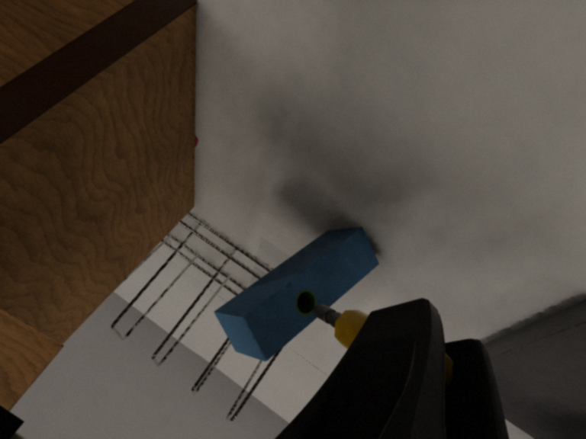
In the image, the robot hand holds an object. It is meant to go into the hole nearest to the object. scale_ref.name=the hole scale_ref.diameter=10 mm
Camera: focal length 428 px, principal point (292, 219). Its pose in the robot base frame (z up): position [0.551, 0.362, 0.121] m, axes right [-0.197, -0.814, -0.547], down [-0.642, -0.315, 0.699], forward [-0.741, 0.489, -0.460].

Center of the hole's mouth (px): (306, 302)
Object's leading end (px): (315, 308)
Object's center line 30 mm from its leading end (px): (351, 328)
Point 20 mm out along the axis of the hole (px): (333, 305)
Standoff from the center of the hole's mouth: 15.9 mm
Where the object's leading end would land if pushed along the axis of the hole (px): (294, 305)

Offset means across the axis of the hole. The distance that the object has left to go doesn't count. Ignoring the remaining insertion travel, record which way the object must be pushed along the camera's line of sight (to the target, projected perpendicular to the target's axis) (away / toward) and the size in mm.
Away, 6.2 mm

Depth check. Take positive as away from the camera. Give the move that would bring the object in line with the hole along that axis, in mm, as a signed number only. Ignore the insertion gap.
+6.2

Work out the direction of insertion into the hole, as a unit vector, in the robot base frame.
[-0.56, 0.83, 0.00]

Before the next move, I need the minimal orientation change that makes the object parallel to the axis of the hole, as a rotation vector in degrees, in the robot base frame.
[12, 8, -3]

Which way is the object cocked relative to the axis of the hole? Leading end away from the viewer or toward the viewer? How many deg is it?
Away, 10.6°

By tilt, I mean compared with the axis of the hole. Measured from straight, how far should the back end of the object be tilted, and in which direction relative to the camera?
10.6°, away from the camera

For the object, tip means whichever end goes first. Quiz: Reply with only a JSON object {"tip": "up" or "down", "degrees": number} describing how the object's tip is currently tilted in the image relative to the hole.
{"tip": "up", "degrees": 10.6}
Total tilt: 14.9°
